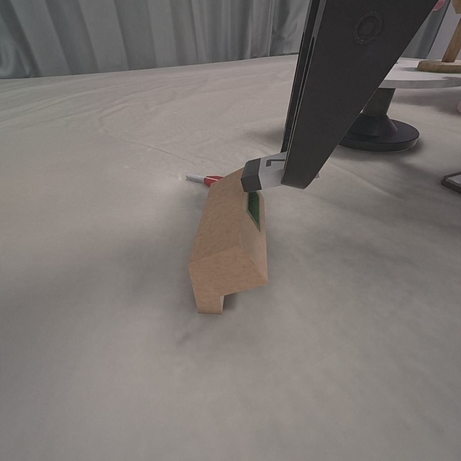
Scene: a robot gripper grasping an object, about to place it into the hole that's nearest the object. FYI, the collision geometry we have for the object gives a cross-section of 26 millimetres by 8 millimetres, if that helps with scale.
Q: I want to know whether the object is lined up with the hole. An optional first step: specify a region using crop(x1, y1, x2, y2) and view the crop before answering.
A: crop(130, 100, 310, 280)
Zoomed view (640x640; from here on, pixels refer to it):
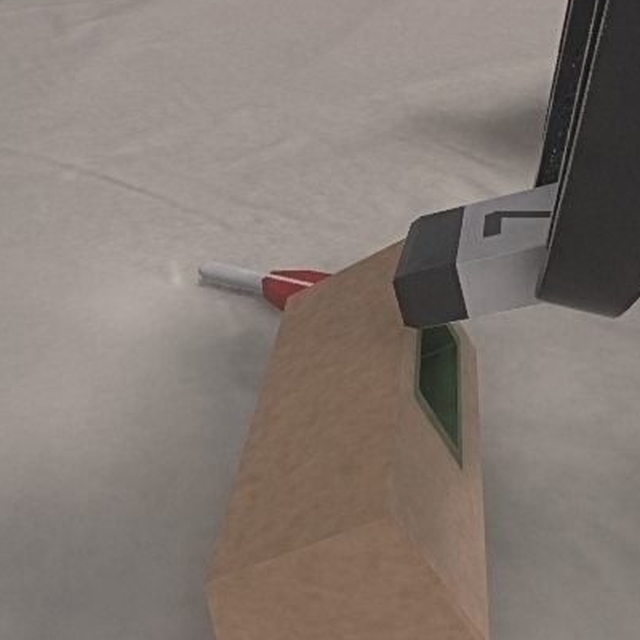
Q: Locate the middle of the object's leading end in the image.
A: (406, 271)
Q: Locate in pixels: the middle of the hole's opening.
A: (440, 363)
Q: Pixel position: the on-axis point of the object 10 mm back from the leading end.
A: (474, 256)
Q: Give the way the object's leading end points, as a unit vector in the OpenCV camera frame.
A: [-0.95, 0.16, 0.28]
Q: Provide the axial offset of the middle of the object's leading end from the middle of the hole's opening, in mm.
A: 4.6
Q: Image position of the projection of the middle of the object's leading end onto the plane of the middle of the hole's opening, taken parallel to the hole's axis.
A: (379, 285)
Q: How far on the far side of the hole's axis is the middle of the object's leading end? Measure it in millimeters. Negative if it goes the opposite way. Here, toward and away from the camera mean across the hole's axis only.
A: -13.6
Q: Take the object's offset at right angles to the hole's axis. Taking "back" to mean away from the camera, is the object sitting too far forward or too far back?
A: too far forward
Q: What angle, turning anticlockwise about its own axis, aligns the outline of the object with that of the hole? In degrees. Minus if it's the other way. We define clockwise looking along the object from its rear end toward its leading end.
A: 8
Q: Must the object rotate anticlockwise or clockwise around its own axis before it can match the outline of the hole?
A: anticlockwise
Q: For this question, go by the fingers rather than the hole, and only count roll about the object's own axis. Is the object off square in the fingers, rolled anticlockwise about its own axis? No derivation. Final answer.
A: no
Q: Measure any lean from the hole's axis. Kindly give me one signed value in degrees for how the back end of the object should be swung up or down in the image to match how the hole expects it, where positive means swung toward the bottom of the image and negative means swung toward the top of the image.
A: -13°
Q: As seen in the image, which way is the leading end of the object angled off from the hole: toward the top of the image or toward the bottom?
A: top
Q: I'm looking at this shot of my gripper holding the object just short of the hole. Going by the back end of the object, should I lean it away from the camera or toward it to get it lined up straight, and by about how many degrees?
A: Toward the camera, 4°
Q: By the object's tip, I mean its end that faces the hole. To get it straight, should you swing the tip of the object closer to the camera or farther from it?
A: farther
